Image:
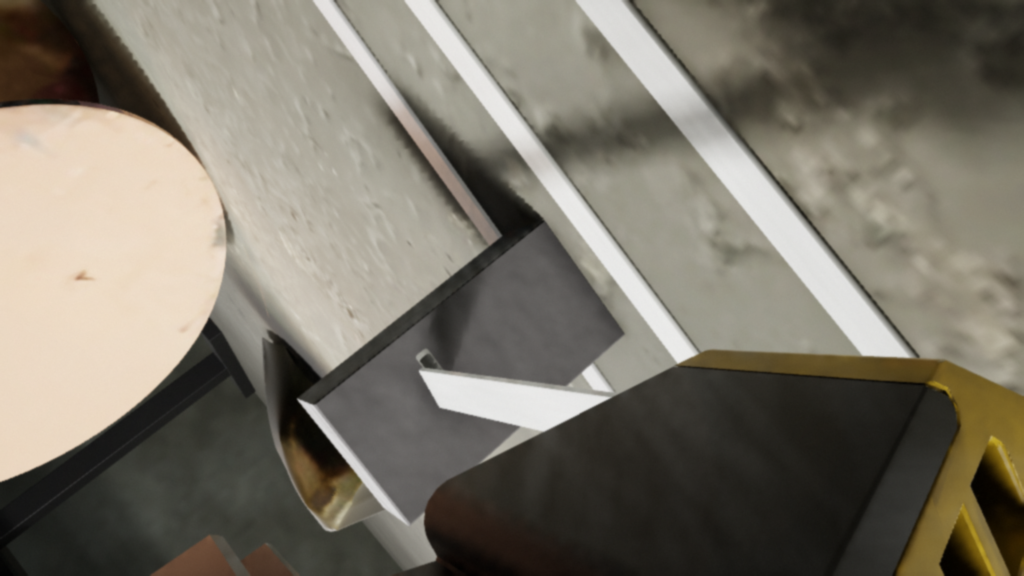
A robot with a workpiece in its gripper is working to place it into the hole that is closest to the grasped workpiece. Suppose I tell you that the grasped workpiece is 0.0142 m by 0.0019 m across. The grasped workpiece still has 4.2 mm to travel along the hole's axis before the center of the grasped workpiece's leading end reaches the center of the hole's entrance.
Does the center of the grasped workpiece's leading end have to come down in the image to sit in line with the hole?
no

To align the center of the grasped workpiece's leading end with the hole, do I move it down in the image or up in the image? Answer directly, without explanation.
up

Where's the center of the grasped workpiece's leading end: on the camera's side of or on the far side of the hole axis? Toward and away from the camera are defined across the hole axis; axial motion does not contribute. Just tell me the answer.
camera's side

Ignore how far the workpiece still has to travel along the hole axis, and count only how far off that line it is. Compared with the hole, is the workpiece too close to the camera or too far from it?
Too close

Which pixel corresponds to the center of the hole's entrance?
[438, 376]

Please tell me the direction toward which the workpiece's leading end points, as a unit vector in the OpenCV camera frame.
[-0.44, 0.03, 0.90]

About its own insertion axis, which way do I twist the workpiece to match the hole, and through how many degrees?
Counterclockwise, through 7 degrees.

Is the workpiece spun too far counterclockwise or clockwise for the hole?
Clockwise

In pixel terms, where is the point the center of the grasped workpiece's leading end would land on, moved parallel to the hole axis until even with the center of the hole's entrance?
[427, 387]

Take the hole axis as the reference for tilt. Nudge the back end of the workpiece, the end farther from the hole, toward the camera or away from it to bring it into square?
Toward the camera

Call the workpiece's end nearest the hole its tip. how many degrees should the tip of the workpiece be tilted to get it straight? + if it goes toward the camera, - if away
-5°

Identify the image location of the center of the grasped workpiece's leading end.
[431, 387]

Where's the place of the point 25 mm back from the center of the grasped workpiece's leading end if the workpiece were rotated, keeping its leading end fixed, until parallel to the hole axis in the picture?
[455, 391]
